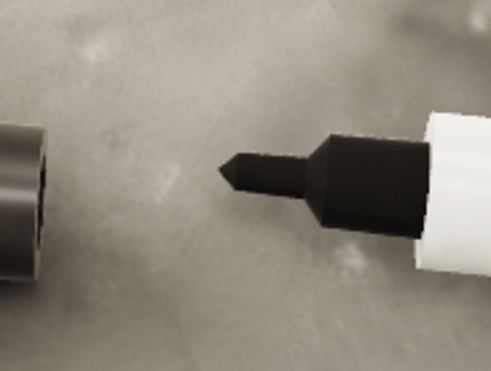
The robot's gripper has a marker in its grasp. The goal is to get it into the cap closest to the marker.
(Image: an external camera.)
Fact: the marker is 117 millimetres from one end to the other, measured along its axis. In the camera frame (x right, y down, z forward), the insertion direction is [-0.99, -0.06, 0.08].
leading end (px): (216, 169)
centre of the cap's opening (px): (40, 203)
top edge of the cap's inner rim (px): (44, 152)
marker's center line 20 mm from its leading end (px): (414, 189)
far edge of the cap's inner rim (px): (43, 202)
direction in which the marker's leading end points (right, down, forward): [-0.99, -0.10, 0.13]
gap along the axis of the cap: 1.80 cm
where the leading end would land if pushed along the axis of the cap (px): (42, 157)
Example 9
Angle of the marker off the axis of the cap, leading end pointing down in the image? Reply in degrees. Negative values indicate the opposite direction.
-2
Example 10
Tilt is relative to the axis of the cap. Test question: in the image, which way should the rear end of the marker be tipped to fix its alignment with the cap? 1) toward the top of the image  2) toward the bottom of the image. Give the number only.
1
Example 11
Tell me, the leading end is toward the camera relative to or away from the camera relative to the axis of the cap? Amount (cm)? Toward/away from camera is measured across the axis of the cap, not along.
Hard to tell from this view: somewhere between 1.40 cm toward and 0.70 cm away. A closer look or another angle would help.
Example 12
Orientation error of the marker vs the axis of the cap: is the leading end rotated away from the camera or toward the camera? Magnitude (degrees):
away, 3 deg
